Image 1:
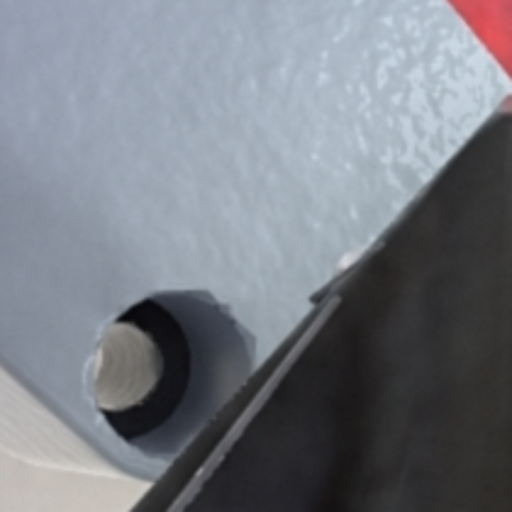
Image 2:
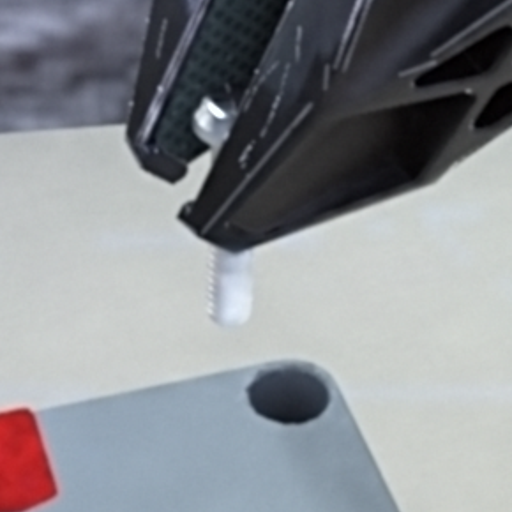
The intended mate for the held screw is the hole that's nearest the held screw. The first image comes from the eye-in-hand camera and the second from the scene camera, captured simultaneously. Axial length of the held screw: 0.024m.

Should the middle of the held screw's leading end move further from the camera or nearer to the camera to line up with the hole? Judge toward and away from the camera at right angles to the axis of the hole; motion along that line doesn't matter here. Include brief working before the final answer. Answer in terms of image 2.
Image 2: leading end at (228,316), hole at (289,394)
Image 1: leading end at (363,287), hole at (176,374)
Let g be the gap along the axis, d the offset away from image 2's camera, and s the offset to the right in image 2
s ≈ -5.9 mm
In image 2 it looks 7.1 mm out along the axis: 0.71 g + 0.7 d + 0.01 s = 7.1
In image 1 it looks -5.1 mm across the axis (down is positive): 0.79 d + 0.61 s = -5.1
Solving: g = 12.0 mm, d = -1.9 mm
=> further

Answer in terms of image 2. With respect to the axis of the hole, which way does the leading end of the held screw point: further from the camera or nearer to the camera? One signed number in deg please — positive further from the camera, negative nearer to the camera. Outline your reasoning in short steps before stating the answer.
If it were straight, the held screw would be seen about 47° from end-on
It's seen about 52° from end-on
Its rear end leans 52 - 47 = 5° further from the camera, so its leading end points nearer to the camera
=> -5
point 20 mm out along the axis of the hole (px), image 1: (356,398)
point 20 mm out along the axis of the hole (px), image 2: (291,239)
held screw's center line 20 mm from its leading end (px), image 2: (234,136)
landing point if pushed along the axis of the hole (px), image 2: (229,407)
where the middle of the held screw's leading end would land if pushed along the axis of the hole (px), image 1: (257,284)
